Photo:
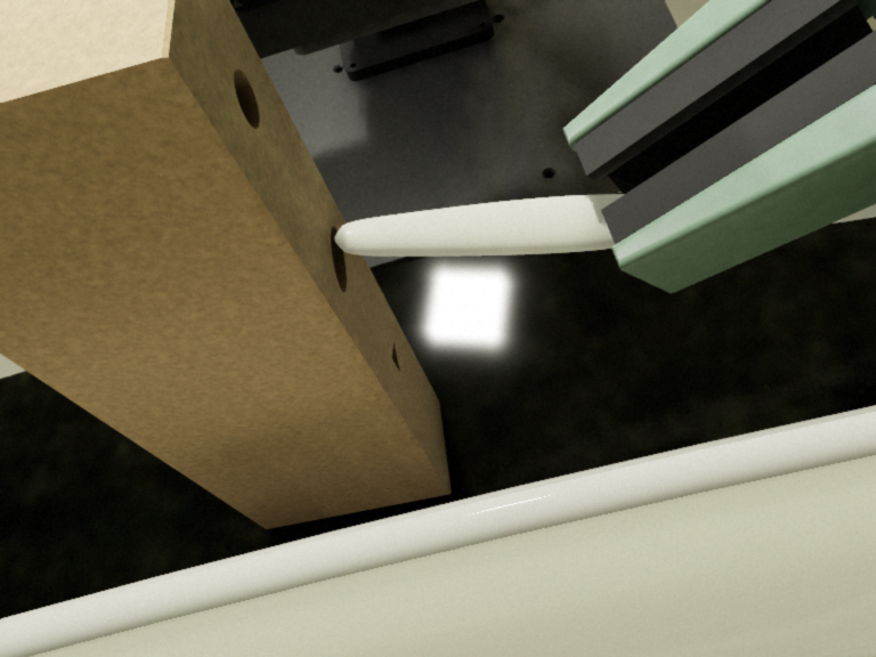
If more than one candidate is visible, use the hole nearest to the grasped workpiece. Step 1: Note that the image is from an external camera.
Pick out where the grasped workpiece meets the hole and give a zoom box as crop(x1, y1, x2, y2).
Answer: crop(230, 20, 580, 370)
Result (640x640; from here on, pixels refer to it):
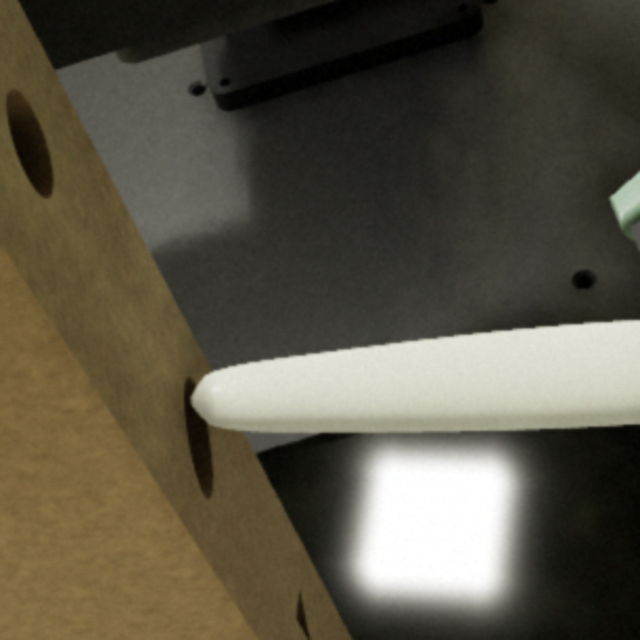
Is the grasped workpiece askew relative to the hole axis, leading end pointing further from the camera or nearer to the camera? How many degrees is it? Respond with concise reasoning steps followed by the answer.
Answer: If it were straight, the grasped workpiece would be seen about 77° from end-on
It's seen about 93° from end-on
Its back end leans 93 - 77 = 16° further from the camera, so its leading end points nearer to the camera
Answer: 16 degrees nearer
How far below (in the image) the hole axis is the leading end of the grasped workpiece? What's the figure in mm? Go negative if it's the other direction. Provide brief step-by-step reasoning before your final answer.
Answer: Leading end at (191, 401), hole at (198, 437)
Gap along the axis ≈ 1.0 mm
Pushed straight in, it lands at (182, 403)
Its miss has a component of 36.5 px toward the top of the picture
Scale that way ≈ 9.78 px/mm
Offset = 36.5 / 9.78 = 3.7 mm
Answer: -3.7
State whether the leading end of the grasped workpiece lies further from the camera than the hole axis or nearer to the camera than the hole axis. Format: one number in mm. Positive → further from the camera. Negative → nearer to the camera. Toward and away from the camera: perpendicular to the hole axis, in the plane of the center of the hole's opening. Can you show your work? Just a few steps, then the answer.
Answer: Leading end at (191, 401), hole at (198, 437)
Gap along the axis ≈ 1.0 mm
Pushed straight in, it lands at (182, 403)
Its miss has a component of 7.3 px nearer to the camera
Scale that way ≈ 2.28 px/mm
Offset = 7.3 / 2.28 = 3.2 mm
Answer: -3.2
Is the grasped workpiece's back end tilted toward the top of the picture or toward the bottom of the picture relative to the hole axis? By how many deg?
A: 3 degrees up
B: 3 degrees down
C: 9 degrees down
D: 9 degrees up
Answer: C
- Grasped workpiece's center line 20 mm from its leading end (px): (384, 388)
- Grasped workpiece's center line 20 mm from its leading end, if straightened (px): (382, 355)
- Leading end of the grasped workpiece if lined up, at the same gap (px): (207, 435)
